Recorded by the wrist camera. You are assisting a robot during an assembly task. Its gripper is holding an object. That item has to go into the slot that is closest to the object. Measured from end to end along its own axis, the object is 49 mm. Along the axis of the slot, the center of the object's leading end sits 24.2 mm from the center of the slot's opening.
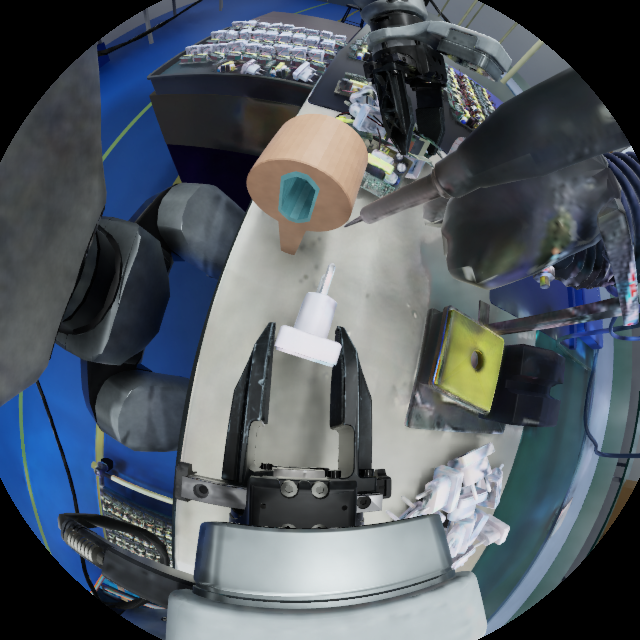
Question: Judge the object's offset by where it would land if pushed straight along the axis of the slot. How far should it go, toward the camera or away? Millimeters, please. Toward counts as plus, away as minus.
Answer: +15.6 mm
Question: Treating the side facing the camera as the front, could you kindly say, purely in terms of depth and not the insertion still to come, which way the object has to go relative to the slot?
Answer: Toward the front
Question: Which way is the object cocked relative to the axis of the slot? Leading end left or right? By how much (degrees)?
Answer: 0°
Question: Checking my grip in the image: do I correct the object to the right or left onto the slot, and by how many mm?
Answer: Left, 28.9 mm
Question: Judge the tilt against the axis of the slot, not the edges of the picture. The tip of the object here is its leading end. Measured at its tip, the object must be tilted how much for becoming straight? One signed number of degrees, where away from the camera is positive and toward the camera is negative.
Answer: +2°
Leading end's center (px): (328, 269)
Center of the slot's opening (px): (296, 200)
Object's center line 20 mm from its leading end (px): (317, 304)
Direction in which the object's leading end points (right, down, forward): [0.30, -0.94, 0.17]
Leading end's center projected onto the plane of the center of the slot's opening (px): (340, 233)
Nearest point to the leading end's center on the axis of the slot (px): (279, 238)
